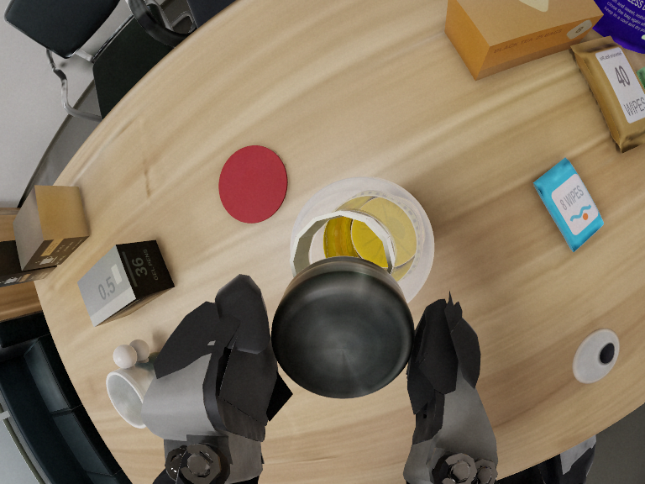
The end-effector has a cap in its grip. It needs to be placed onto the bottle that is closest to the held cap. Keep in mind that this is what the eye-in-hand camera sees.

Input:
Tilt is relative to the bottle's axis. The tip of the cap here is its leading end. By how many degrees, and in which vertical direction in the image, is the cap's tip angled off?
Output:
8° up
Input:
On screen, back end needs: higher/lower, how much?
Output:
Higher, 8°
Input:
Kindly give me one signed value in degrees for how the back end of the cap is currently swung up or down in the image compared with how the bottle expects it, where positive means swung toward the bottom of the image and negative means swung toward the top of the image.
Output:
+8°
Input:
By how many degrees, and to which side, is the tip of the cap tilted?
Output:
12° to the left
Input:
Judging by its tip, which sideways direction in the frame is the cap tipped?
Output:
Left
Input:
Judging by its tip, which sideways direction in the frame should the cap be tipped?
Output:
Right
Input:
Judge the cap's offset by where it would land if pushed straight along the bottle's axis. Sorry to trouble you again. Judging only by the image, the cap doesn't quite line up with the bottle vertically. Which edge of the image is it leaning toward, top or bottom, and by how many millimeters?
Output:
Bottom, 16 mm
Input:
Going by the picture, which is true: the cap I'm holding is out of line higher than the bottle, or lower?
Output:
lower
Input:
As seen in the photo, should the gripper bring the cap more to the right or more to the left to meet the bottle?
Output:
It should bring it more to the left.
